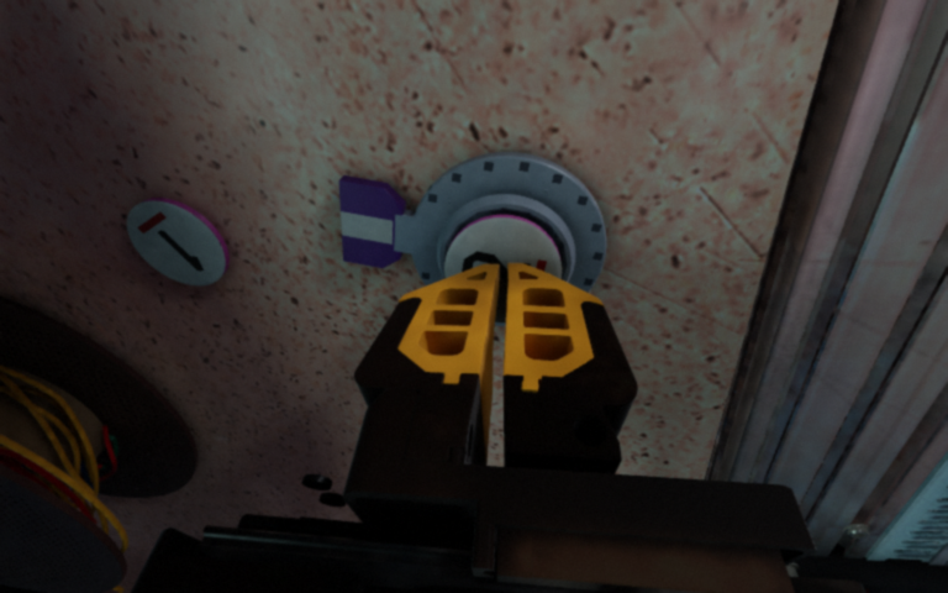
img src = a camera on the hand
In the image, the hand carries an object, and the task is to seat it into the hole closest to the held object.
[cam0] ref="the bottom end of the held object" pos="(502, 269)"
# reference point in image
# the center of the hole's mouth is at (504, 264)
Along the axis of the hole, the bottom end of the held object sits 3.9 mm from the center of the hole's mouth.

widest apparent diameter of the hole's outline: 119 px
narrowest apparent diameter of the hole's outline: 100 px
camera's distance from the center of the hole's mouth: 15.5 cm
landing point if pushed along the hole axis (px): (503, 263)
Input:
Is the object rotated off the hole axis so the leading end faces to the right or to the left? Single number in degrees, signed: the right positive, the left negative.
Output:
0
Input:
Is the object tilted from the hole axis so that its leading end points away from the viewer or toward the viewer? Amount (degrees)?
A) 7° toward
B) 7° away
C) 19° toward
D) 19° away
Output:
B
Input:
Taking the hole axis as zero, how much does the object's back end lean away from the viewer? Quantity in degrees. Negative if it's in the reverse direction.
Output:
-7
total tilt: 7°
